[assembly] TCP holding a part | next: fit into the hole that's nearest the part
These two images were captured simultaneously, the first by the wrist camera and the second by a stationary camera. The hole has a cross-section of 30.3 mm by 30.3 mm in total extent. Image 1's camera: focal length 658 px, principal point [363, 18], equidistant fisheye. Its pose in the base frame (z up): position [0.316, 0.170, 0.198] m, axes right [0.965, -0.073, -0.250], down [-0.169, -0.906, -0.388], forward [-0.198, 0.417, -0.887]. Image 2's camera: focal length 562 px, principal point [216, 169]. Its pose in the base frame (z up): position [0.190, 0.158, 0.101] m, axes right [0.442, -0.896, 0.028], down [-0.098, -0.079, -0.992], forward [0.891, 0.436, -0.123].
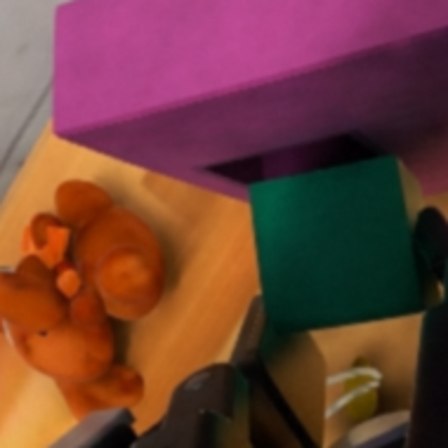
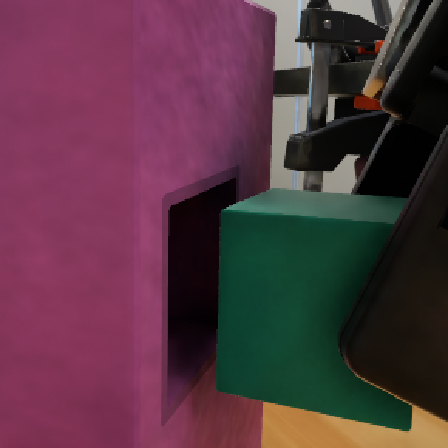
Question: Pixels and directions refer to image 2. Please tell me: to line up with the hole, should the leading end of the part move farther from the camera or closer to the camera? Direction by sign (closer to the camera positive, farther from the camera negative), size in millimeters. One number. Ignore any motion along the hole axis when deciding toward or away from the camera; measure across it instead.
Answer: 7.2
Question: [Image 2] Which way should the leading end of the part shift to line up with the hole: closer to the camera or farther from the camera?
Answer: closer
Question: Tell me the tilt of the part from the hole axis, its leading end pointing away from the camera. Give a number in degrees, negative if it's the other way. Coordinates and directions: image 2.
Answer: 1
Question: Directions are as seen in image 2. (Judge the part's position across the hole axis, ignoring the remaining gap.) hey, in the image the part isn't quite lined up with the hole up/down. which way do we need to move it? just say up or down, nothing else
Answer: down
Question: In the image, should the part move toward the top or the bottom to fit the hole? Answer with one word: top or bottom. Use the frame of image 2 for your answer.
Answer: bottom
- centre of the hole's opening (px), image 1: [301, 166]
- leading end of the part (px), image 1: [339, 182]
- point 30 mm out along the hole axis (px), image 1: [324, 309]
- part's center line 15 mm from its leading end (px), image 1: [351, 254]
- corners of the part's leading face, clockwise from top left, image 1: [246, 183], [395, 152], [419, 180], [296, 205]
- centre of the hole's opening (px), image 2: [206, 278]
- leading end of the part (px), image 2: [245, 277]
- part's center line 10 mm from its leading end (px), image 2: [301, 285]
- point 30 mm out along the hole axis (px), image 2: [392, 305]
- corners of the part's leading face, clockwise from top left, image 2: [219, 209], [270, 187], [265, 328], [214, 393]
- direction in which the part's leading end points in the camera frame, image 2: [-0.93, -0.06, 0.35]
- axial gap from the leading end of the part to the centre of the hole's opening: 4.8 mm
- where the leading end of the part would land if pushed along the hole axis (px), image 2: [220, 274]
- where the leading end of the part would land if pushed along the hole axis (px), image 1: [336, 160]
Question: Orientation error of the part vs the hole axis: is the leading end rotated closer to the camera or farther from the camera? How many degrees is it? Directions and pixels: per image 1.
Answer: 0°
